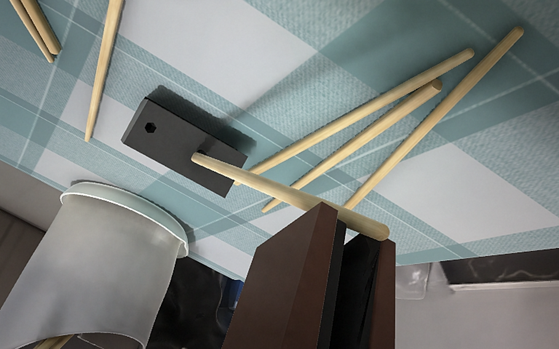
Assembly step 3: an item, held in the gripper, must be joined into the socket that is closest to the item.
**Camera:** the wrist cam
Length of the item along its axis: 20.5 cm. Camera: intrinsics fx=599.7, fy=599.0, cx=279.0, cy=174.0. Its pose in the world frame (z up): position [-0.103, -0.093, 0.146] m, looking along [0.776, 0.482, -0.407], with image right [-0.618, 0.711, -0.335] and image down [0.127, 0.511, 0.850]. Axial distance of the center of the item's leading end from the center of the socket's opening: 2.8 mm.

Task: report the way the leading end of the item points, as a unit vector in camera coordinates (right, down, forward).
[-0.31, -0.10, 0.95]
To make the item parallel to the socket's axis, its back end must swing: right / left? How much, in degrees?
Left, 1°
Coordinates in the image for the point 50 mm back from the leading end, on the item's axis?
(216, 166)
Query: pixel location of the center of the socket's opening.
(201, 155)
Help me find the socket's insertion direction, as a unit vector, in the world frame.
[0.90, 0.18, -0.39]
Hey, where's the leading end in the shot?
(196, 157)
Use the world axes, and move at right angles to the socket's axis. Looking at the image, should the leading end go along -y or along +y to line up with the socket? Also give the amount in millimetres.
+y, 2.0 mm
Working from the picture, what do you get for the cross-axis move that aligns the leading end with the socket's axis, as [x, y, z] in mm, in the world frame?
[-1.2, 2.0, -1.8]
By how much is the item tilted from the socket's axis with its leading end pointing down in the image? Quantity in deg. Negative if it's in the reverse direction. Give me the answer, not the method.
+2
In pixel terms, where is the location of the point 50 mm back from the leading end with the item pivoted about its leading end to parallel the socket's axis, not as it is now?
(215, 169)
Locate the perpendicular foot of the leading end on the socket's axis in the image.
(202, 156)
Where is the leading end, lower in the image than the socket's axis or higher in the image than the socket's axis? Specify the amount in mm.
Lower, 0.6 mm
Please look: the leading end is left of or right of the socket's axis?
Left
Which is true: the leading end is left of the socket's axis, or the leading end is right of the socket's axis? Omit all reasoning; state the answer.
Left
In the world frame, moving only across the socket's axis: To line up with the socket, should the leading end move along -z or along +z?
-z
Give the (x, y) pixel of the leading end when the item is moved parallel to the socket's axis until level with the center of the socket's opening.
(195, 157)
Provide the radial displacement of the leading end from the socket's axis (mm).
3.0 mm
